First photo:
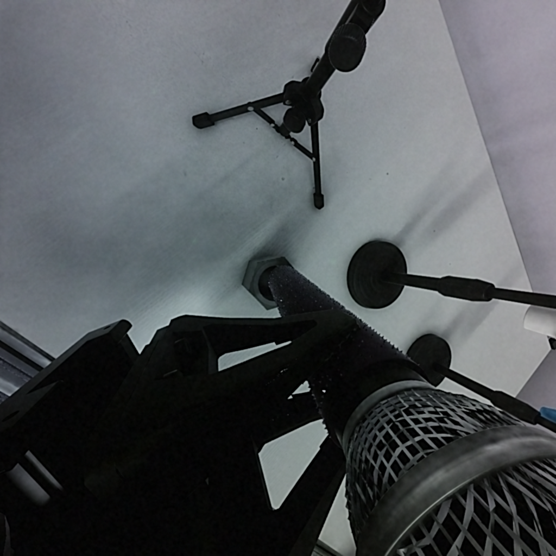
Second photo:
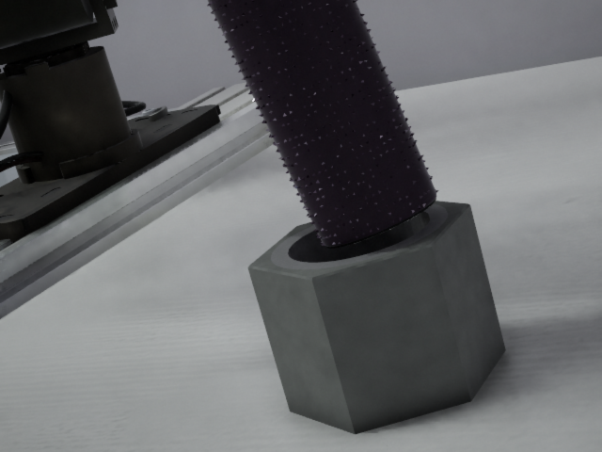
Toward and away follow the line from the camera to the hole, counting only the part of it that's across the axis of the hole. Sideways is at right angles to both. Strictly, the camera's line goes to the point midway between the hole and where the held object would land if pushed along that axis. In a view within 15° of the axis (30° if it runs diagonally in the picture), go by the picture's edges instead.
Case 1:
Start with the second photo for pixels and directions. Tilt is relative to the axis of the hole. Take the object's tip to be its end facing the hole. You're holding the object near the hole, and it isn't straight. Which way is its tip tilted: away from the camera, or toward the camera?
toward
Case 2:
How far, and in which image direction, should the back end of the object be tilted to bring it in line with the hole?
9° to the right
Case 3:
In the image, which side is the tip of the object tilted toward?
Right
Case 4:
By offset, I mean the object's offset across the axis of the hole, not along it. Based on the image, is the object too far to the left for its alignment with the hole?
No
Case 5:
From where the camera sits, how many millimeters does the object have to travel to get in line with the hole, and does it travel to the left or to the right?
7 mm, to the left
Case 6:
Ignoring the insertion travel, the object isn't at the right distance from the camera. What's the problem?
It's too close to the camera.
